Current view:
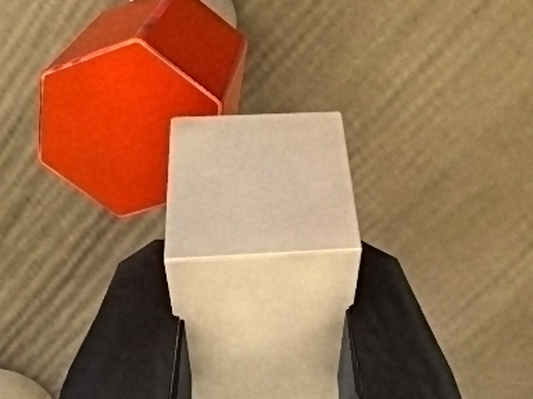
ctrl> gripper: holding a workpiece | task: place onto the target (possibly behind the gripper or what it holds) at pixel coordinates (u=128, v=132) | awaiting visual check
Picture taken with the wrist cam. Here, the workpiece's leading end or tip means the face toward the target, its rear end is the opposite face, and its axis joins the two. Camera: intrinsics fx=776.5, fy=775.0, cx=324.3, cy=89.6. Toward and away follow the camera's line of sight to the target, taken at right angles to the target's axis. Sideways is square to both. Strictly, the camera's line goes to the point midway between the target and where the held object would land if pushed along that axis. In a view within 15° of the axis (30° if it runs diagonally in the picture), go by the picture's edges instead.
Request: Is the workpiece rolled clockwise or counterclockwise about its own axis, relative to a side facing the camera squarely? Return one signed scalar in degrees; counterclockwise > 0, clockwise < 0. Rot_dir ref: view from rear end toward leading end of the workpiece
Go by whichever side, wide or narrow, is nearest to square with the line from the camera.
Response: -1
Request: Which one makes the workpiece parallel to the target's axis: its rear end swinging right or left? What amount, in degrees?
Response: 16 degrees left
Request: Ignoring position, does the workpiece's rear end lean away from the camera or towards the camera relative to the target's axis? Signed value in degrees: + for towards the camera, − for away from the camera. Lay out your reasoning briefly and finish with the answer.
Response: Leading end at (258, 219)
20 mm back along its center line: (262, 308)
If it were straight, that would be at (244, 281)
The difference has a component of 25.2 px away from the camera
At about 4.49 px/mm, that's 25.2 / 4.49 = 5.6 mm
Its rear end leans asin(5.6 / 20) = 16° that way, so its leading end points towards the camera
=> -16
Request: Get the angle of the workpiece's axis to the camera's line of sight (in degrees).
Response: 54
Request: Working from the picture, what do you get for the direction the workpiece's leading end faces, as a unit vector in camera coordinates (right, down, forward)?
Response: [-0.10, -0.70, 0.70]
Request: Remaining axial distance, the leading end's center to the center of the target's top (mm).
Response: 14.8 mm
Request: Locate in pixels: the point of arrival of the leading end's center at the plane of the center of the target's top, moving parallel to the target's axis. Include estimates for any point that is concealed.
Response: (266, 182)
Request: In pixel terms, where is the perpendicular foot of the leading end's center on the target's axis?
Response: (107, 166)
